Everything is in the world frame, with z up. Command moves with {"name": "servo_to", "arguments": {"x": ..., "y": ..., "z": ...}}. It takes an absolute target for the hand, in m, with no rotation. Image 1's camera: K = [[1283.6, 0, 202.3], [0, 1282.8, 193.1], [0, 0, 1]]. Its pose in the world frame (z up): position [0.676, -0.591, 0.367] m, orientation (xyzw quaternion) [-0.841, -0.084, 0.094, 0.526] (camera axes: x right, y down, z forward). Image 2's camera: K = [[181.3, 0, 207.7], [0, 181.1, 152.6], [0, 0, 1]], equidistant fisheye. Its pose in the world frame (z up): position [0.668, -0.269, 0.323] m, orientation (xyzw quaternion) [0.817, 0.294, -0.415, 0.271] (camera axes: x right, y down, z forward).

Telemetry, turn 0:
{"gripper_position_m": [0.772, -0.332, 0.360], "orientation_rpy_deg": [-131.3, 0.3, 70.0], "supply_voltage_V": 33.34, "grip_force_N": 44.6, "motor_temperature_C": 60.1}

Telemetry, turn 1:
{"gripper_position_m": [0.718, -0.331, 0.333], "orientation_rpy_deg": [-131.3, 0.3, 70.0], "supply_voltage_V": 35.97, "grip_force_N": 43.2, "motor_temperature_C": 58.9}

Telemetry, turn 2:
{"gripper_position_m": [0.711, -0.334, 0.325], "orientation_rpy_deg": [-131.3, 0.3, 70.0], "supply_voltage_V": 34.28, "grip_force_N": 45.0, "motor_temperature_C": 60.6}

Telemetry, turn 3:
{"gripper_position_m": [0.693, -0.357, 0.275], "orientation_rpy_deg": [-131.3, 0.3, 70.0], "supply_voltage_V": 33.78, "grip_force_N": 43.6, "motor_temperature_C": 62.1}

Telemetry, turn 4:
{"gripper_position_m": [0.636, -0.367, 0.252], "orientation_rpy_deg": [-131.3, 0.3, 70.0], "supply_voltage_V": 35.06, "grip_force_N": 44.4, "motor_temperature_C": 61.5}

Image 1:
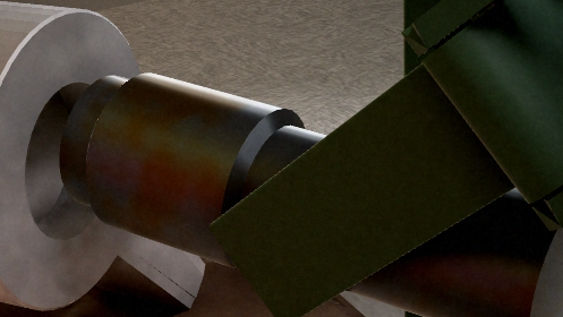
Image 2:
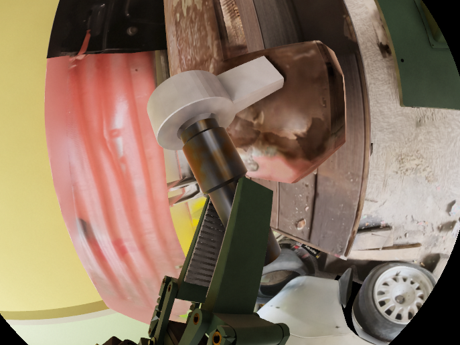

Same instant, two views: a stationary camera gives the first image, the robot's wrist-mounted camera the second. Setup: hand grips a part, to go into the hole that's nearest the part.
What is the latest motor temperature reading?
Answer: 61.5 C

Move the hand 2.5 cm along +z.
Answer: {"name": "servo_to", "arguments": {"x": 0.636, "y": -0.367, "z": 0.277}}
